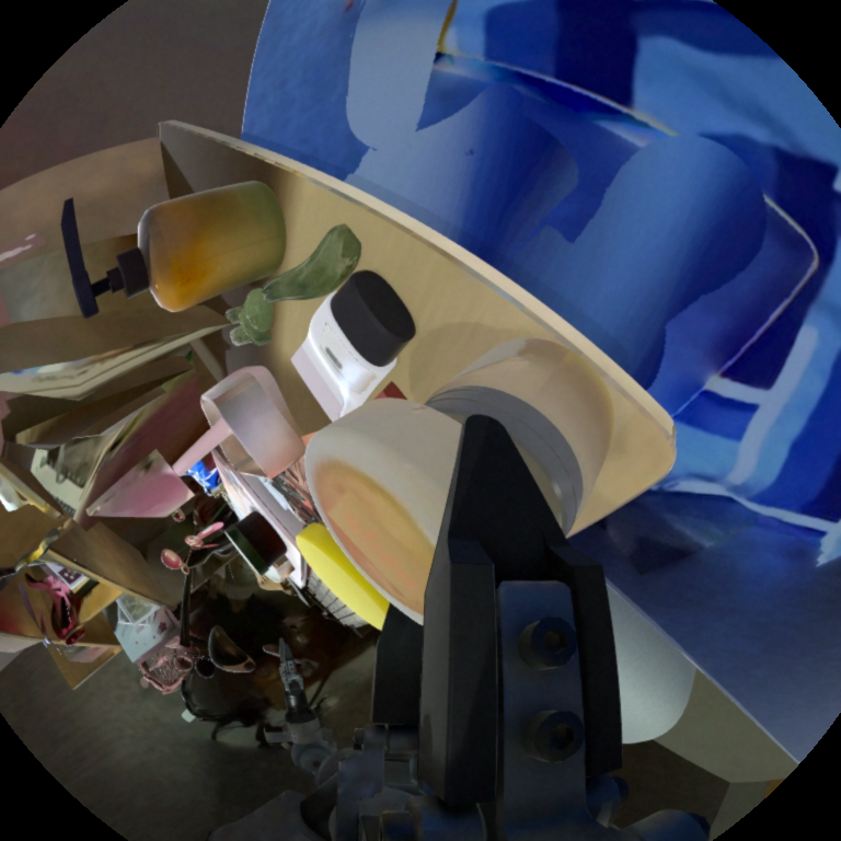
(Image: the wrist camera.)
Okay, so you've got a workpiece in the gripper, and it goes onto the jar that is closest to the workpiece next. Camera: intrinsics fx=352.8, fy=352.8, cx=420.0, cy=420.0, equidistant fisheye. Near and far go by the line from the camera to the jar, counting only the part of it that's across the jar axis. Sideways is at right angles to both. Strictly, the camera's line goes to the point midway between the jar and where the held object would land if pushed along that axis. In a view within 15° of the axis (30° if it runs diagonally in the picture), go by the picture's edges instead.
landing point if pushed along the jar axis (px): (469, 477)
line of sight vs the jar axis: 55°
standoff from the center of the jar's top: 17.8 mm

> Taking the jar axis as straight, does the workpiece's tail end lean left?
yes

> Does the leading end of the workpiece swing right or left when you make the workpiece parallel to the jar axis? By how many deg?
3° left
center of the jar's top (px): (471, 496)
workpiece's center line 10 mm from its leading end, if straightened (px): (409, 543)

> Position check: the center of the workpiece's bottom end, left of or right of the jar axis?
left
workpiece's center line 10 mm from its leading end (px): (408, 541)
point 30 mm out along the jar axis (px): (410, 567)
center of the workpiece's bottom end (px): (433, 517)
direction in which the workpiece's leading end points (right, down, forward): [0.65, -0.46, 0.61]
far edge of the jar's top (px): (439, 531)

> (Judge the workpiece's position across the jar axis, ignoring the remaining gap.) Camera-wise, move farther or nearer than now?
Farther

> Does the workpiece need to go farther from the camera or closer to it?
Farther from the camera, by 6.7 mm.
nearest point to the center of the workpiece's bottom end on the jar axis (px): (437, 536)

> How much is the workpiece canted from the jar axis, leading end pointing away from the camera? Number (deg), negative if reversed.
1
